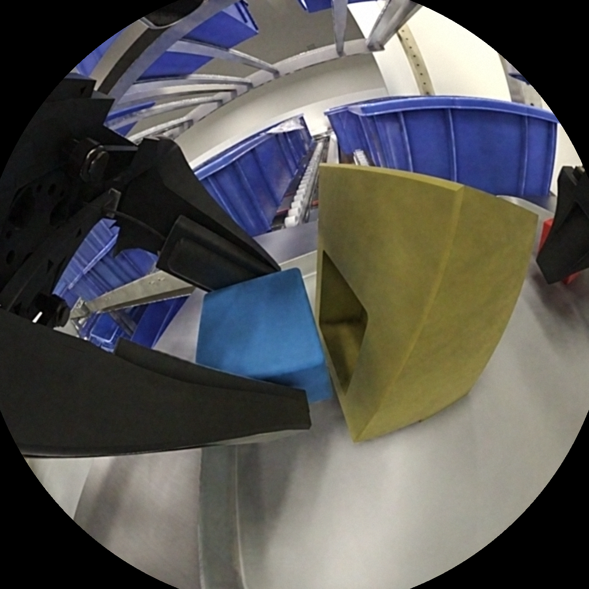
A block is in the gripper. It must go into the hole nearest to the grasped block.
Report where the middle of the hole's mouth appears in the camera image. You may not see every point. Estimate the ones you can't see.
[335, 321]
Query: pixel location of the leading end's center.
[318, 335]
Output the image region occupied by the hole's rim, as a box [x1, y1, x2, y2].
[318, 248, 369, 397]
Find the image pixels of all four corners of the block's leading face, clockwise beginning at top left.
[298, 264], [326, 360], [334, 397], [313, 322]
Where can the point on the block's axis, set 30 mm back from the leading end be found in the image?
[238, 354]
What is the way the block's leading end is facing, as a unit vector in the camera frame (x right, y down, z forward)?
[0.96, -0.26, -0.04]
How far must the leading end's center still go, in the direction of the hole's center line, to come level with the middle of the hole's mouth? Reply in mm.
8 mm
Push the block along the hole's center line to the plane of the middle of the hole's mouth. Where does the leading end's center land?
[338, 332]
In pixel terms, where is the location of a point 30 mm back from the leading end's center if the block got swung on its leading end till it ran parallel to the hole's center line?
[232, 345]
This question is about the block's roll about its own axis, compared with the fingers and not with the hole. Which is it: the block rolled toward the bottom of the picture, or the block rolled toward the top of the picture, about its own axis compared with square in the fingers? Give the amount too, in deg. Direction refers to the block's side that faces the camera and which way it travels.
Down, 1 deg
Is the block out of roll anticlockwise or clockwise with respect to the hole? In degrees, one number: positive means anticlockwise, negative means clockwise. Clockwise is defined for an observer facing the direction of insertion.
-11
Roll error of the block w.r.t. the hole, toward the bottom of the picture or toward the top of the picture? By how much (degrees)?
Down, 11 deg
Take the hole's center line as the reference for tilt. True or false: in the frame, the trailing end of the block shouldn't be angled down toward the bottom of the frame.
True
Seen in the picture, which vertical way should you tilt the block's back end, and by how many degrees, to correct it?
Up, 7°
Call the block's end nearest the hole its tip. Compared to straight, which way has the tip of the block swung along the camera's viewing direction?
Toward the camera
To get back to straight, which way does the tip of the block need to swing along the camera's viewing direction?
Away from the camera
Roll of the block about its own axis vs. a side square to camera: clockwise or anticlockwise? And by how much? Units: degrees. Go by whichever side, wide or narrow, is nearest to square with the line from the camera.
Anticlockwise, 32 deg
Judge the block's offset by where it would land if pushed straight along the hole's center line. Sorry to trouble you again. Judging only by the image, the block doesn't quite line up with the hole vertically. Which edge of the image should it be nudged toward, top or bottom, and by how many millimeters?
Top, 4 mm
